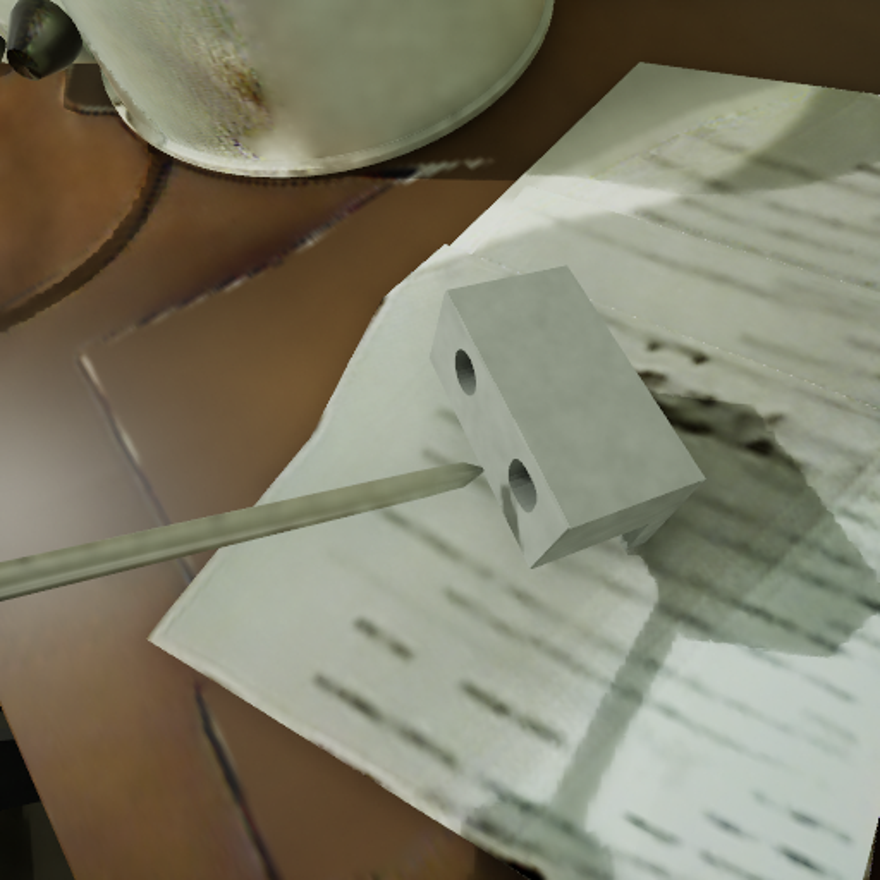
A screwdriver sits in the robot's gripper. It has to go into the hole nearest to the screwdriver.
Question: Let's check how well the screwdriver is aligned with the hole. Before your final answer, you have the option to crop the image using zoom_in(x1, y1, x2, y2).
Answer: zoom_in(380, 350, 610, 580)
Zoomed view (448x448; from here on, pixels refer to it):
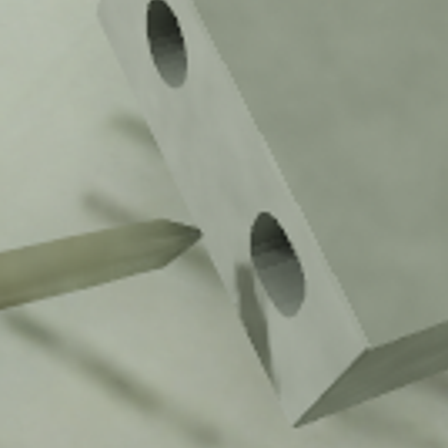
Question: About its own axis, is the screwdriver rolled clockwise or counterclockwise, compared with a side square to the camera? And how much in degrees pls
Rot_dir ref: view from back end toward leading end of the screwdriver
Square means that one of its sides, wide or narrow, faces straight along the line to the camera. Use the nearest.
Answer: Can't tell exactly from this view: probably between 21° counterclockwise and 54° counterclockwise. A closer look or another angle would help.
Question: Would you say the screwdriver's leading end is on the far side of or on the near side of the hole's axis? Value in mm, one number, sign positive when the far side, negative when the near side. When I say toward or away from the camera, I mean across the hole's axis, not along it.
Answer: 6.9
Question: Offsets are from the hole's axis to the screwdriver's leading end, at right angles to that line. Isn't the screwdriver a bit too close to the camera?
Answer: No
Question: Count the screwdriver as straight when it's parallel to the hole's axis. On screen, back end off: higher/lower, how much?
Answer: Higher, 3°
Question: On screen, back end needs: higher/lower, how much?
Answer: Lower, 3°
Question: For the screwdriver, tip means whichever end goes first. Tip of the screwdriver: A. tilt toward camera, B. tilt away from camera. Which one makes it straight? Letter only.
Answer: A
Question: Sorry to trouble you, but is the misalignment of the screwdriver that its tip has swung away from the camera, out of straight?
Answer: Yes
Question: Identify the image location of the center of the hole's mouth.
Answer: (276, 265)
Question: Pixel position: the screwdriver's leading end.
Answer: (200, 234)
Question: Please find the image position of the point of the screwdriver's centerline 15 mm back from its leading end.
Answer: (80, 262)
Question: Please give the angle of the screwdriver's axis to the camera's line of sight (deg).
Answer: 58°
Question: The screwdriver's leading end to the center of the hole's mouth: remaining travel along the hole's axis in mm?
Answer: 4.4 mm
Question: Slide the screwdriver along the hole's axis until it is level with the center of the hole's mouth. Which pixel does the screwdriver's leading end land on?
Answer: (235, 222)
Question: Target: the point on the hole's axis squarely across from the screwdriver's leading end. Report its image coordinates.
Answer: (239, 277)
